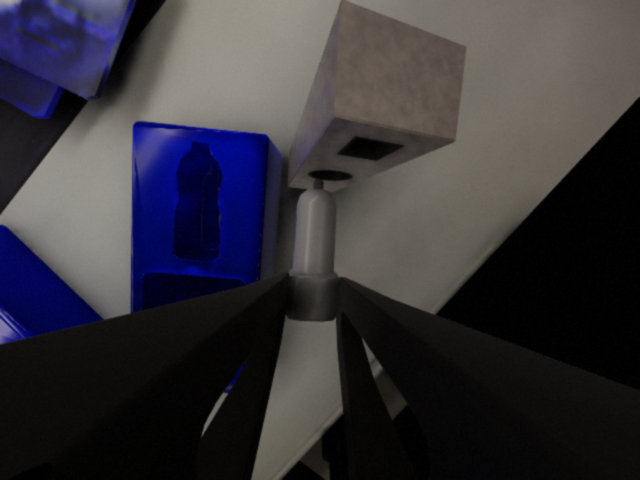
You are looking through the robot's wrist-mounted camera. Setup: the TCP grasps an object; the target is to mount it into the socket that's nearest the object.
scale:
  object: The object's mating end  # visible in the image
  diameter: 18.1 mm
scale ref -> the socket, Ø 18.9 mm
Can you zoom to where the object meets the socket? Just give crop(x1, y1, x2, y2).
crop(230, 120, 420, 310)
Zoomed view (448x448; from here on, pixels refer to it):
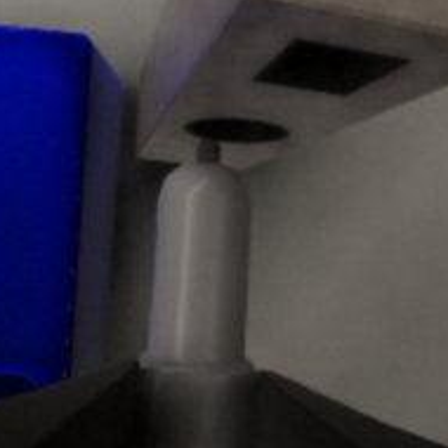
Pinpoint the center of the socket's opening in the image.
(236, 132)
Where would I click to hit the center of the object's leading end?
(209, 139)
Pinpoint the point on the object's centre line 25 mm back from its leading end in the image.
(201, 267)
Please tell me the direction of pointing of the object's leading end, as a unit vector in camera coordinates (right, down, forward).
[0.06, -1.00, 0.02]
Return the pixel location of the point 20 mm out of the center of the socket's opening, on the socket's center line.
(229, 227)
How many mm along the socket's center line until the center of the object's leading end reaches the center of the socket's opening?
3.4 mm
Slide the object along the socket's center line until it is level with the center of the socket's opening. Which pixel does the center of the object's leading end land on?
(210, 121)
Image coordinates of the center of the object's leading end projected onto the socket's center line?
(235, 148)
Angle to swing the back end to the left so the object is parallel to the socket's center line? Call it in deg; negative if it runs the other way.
0
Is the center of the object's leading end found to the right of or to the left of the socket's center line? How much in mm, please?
left, 5.3 mm
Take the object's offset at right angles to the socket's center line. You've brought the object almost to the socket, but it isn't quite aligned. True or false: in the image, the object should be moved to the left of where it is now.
False
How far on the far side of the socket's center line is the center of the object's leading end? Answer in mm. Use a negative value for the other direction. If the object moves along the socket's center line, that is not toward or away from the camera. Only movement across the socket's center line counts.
-7.5
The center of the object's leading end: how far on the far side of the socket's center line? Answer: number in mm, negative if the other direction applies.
-7.5
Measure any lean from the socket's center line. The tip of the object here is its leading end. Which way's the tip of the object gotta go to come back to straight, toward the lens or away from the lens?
Toward
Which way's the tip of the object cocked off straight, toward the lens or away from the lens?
Away
